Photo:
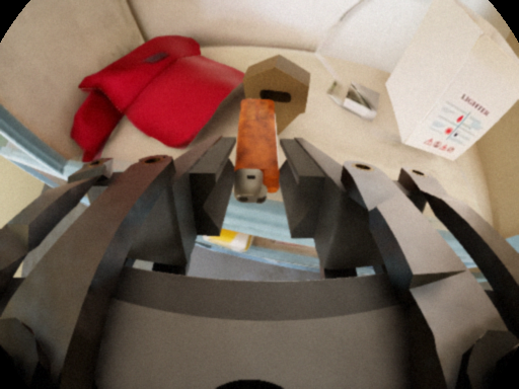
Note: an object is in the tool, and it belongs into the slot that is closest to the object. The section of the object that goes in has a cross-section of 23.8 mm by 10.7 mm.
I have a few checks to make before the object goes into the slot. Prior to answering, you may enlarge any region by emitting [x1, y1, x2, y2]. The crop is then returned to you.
[170, 80, 340, 250]
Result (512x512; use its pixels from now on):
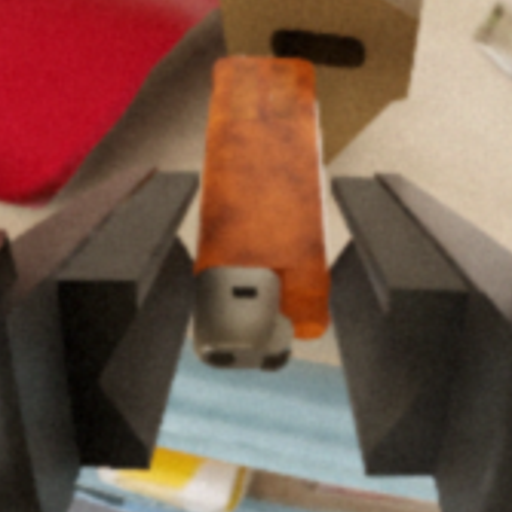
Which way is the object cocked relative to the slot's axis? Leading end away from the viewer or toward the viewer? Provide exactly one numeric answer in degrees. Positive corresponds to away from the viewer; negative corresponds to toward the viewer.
+10
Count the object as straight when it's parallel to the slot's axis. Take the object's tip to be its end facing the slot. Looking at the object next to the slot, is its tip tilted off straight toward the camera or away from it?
Its tip is tilted off away from the camera.
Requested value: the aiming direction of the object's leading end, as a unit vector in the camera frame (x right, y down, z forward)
[0.00, -0.88, 0.48]
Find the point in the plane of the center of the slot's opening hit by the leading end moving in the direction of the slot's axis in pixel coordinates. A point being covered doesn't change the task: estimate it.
x=277, y=32
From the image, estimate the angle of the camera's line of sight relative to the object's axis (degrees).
36 degrees
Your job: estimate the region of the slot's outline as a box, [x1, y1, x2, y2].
[270, 29, 365, 68]
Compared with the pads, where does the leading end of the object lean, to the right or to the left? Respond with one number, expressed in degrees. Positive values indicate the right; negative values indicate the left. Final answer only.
-1
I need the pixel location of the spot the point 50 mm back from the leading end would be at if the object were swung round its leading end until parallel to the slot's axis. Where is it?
x=208, y=247
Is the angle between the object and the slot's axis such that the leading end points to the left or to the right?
Left
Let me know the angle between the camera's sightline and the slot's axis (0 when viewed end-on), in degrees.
43 degrees
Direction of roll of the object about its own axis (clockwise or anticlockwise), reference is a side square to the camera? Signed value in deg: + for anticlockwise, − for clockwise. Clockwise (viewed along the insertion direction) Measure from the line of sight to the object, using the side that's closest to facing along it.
-2
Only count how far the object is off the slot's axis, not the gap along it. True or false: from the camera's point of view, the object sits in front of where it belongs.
True
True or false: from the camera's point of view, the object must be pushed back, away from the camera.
True
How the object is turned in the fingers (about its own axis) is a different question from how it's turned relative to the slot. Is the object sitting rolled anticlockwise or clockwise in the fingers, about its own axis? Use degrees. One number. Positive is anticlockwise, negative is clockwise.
-1
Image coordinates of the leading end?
x=263, y=72
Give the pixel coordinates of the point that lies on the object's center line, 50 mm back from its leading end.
x=262, y=231
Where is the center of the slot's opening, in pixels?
x=317, y=48
